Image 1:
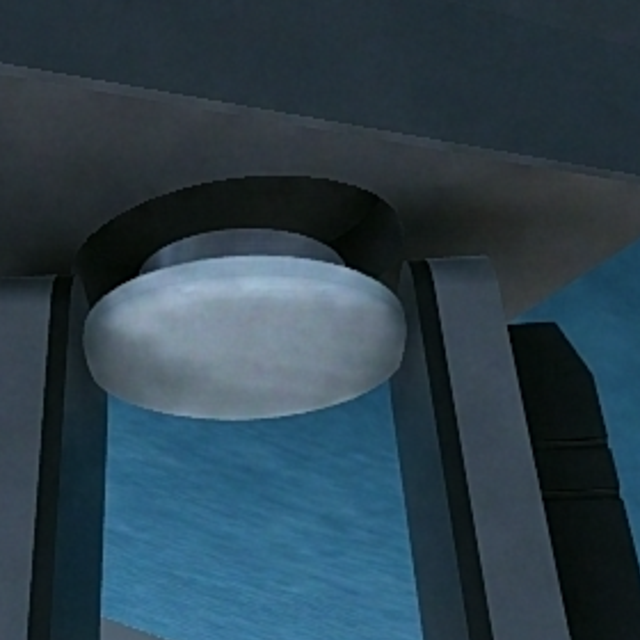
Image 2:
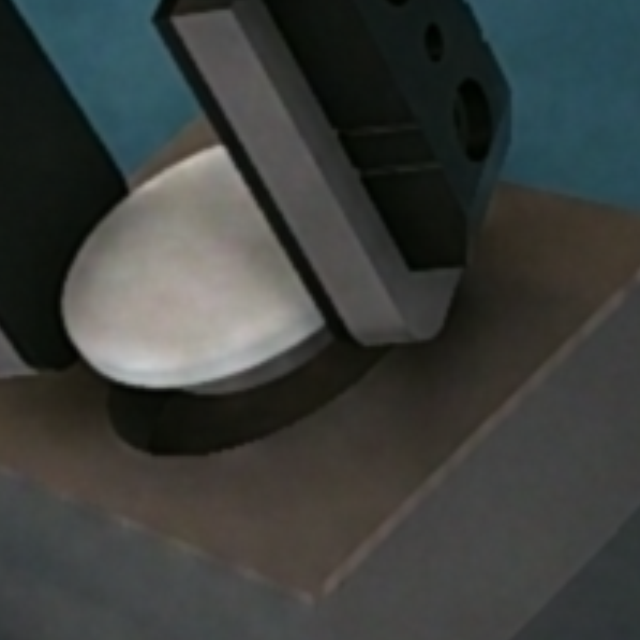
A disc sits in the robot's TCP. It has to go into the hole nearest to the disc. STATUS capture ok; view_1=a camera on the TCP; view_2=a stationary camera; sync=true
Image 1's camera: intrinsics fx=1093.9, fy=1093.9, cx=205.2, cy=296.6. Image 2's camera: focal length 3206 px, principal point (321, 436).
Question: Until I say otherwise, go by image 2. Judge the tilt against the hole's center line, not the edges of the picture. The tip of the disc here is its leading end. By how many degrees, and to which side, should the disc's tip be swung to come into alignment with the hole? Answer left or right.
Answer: 3 degrees, right
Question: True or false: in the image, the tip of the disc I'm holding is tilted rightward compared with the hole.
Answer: False
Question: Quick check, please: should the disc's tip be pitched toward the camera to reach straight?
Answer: Yes
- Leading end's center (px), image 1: (241, 280)
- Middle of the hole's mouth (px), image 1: (238, 264)
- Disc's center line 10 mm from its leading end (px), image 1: (246, 381)
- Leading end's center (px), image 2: (258, 315)
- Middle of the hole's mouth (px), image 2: (268, 330)
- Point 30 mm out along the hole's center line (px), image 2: (95, 47)
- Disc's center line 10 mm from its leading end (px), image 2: (210, 224)
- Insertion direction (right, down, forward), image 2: [0.45, 0.73, 0.52]
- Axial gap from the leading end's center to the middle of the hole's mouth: 2 mm
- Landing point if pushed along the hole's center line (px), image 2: (267, 329)
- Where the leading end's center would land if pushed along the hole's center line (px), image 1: (239, 264)
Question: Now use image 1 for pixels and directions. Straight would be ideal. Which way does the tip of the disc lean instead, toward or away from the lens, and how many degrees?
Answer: Away from the lens, 2°
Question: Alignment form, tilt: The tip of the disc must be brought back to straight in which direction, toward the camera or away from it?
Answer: The tip must be brought back 2° toward the camera.
